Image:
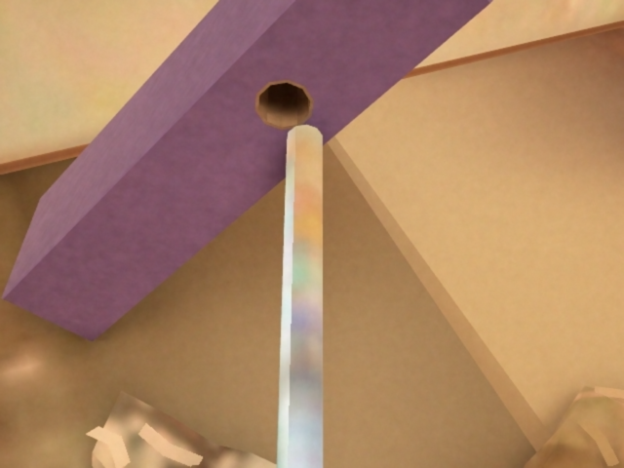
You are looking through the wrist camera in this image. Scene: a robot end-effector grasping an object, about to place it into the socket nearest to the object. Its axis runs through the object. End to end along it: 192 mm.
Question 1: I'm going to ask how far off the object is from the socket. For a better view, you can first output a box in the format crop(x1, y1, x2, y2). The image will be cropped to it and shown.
crop(170, 20, 390, 240)
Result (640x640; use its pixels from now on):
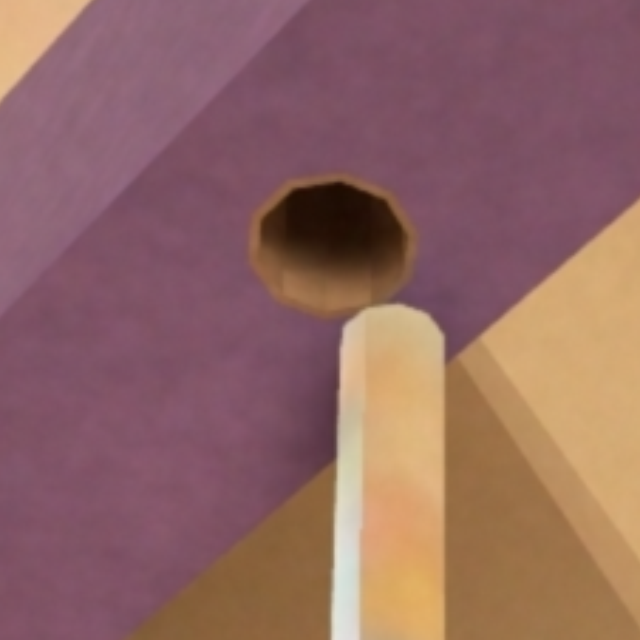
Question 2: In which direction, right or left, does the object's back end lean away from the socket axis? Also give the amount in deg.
left, 1°
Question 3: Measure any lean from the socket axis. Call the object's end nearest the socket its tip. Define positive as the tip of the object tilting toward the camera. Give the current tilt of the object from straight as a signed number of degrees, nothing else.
8
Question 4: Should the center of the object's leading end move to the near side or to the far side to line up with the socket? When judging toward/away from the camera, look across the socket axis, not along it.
near side
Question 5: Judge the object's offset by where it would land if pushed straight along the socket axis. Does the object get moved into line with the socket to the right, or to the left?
left
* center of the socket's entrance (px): (332, 247)
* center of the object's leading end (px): (392, 323)
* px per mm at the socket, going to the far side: 13.6
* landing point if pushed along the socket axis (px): (392, 306)
